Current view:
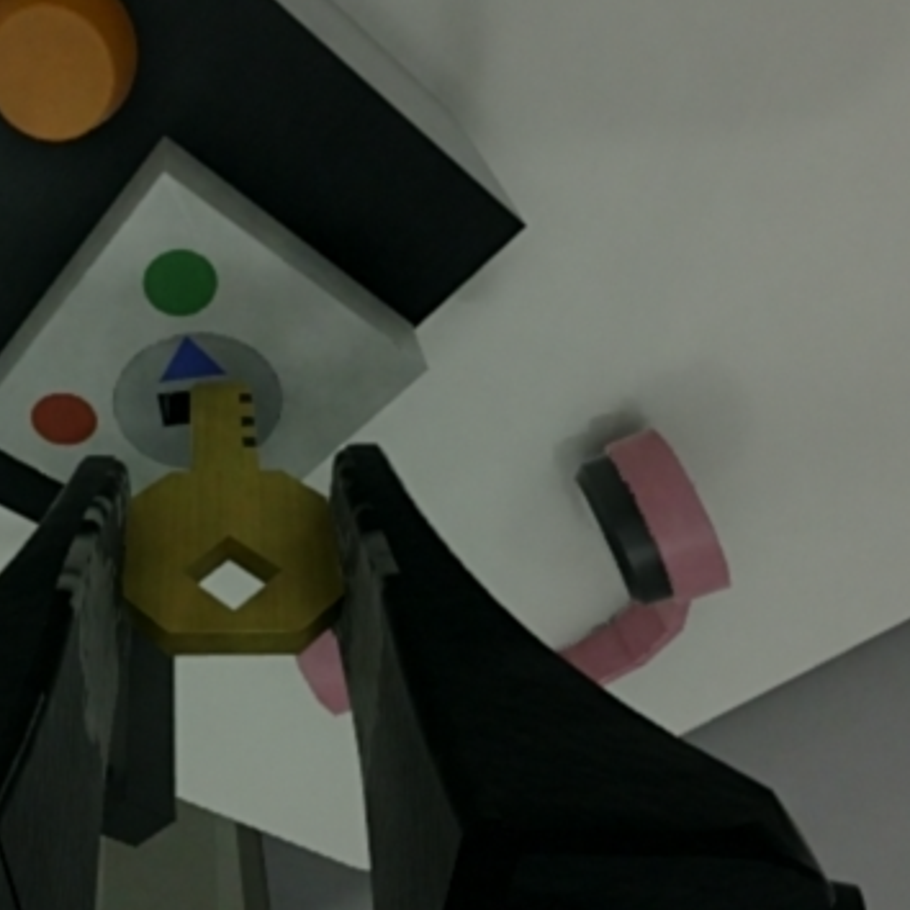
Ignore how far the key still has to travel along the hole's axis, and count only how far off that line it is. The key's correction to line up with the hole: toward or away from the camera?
Away
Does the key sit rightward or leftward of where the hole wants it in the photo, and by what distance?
Rightward, 4 mm
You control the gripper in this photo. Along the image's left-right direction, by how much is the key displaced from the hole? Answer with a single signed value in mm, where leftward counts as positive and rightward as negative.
-4 mm
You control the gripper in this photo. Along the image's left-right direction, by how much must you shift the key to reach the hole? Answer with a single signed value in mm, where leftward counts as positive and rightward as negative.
+4 mm
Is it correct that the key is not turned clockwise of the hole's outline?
No
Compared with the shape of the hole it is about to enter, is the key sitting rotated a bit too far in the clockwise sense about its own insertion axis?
Yes
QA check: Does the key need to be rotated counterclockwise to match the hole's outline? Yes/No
Yes
